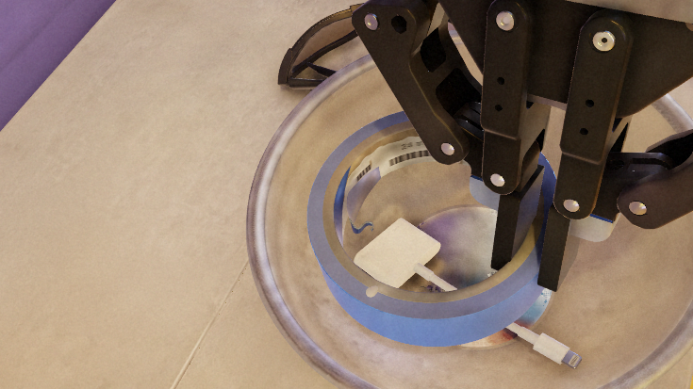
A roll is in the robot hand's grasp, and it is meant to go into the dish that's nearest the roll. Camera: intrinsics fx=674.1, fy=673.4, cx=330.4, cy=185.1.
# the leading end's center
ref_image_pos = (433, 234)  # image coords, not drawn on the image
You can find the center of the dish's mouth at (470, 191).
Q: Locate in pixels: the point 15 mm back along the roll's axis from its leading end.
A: (431, 215)

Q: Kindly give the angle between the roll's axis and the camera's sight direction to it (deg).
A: 30.8

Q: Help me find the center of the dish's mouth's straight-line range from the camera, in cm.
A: 29.1 cm

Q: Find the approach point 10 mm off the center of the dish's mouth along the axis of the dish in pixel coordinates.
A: (470, 177)

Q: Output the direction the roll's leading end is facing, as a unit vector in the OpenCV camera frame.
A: [0.17, 0.57, 0.80]

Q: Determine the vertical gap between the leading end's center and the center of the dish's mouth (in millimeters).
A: 1.2

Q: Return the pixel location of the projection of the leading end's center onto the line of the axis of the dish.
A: (470, 189)

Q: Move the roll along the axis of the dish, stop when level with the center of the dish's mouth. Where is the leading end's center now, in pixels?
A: (433, 236)

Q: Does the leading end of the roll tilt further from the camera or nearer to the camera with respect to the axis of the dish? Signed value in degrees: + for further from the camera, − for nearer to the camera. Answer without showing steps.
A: -0.2

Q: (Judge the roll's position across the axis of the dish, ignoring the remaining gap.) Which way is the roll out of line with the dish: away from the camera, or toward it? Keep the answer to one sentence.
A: It is out of line toward the camera.
